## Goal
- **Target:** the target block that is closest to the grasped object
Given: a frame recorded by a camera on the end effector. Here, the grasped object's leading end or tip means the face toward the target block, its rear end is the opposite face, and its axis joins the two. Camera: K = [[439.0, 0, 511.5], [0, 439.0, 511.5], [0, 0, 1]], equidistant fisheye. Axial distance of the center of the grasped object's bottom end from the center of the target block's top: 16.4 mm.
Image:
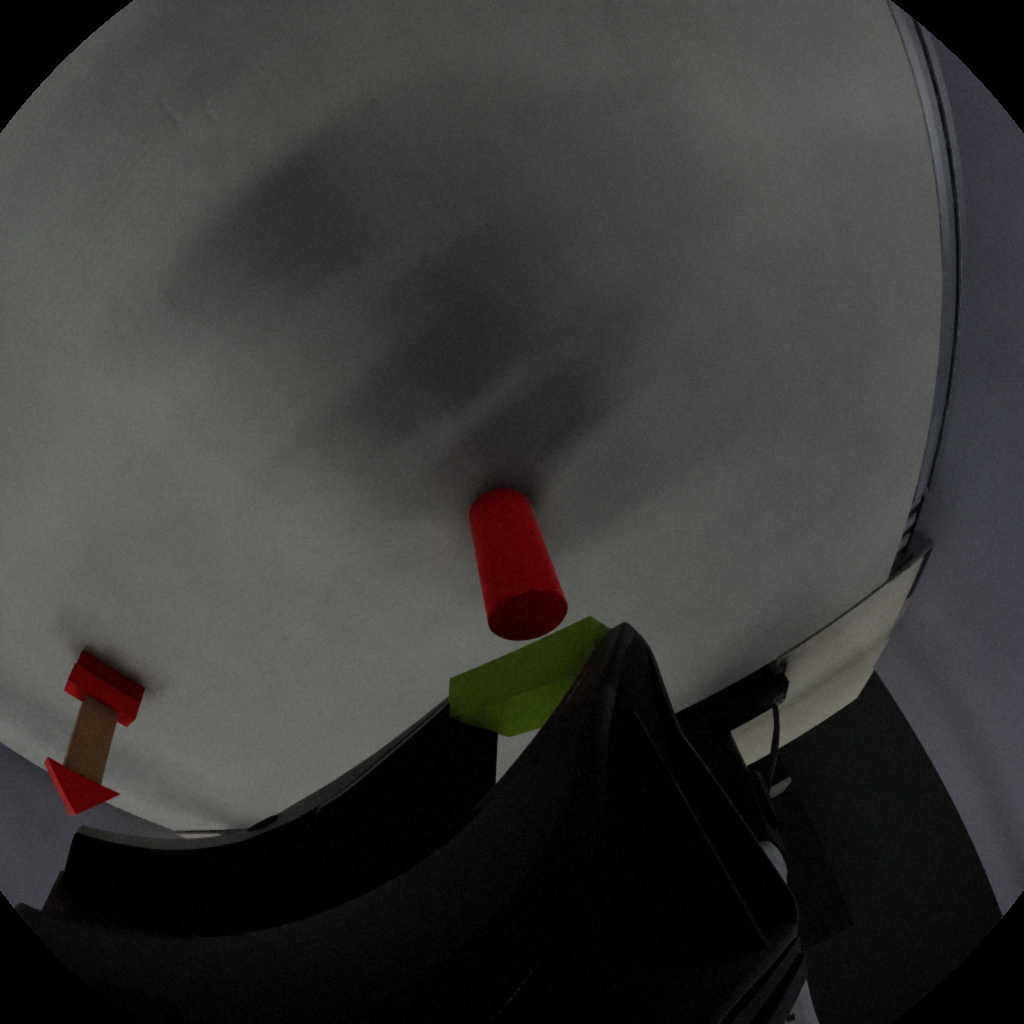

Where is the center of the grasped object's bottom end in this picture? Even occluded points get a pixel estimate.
(542, 666)
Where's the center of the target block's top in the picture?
(528, 617)
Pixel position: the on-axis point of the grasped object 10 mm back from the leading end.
(544, 698)
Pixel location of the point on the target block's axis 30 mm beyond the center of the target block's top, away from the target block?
(552, 704)
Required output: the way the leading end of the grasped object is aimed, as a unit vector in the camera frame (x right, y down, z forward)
[-0.02, -0.70, 0.72]
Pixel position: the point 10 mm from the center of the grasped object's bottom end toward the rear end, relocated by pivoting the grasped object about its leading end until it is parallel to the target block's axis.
(550, 696)
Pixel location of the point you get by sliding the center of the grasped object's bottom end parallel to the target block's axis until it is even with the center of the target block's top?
(529, 621)
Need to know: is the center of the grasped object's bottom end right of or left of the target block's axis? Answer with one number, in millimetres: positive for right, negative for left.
0.1
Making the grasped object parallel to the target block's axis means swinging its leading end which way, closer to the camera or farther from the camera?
Farther
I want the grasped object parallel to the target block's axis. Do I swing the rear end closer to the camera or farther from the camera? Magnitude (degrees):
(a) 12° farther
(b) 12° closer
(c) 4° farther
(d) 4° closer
d
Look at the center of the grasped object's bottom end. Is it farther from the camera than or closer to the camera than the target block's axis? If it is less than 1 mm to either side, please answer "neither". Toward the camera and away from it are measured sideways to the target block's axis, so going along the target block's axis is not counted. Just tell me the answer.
Farther
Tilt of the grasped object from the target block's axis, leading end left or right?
Right
